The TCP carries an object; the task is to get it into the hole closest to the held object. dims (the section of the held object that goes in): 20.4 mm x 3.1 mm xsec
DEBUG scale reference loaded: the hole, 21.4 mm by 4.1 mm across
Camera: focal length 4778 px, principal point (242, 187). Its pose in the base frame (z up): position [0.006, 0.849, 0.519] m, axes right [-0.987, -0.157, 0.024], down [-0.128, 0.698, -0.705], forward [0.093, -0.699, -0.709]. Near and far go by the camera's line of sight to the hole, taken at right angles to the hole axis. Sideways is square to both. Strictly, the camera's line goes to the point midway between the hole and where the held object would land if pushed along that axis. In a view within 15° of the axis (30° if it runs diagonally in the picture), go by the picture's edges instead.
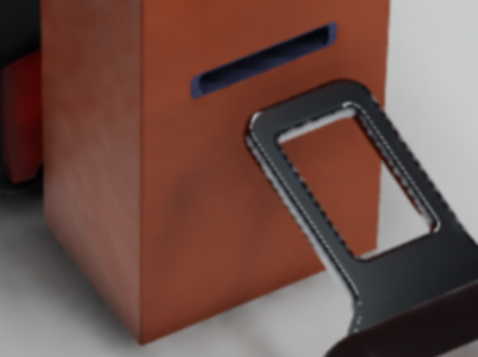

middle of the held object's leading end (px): (294, 98)
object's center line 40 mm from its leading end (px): (439, 314)
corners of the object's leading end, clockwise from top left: (240, 115), (350, 70), (347, 82), (237, 126)
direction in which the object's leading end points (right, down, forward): [-0.50, -0.76, 0.43]
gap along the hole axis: 7 mm
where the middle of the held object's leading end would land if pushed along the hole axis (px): (267, 66)
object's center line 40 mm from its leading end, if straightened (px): (444, 276)
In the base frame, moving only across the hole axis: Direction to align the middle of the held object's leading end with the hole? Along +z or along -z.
+z
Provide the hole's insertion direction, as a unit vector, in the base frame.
[0.63, -0.77, 0.00]
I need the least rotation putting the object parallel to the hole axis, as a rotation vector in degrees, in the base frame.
[10, 8, -1]
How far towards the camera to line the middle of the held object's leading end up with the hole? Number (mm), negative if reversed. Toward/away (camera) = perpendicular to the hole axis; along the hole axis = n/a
2
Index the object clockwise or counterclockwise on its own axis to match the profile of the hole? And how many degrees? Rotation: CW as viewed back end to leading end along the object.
counterclockwise, 1°
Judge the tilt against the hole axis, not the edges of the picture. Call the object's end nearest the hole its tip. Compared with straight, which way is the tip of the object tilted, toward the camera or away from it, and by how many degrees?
Toward the camera, 11°
